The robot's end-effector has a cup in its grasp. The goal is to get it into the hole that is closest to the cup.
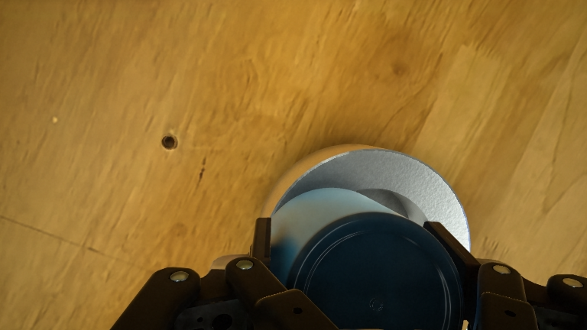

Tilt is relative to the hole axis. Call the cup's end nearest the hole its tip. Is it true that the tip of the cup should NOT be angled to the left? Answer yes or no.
no
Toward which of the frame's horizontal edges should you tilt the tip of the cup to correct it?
Toward the top edge
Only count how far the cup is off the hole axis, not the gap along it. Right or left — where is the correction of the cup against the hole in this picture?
Right
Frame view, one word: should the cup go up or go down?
down
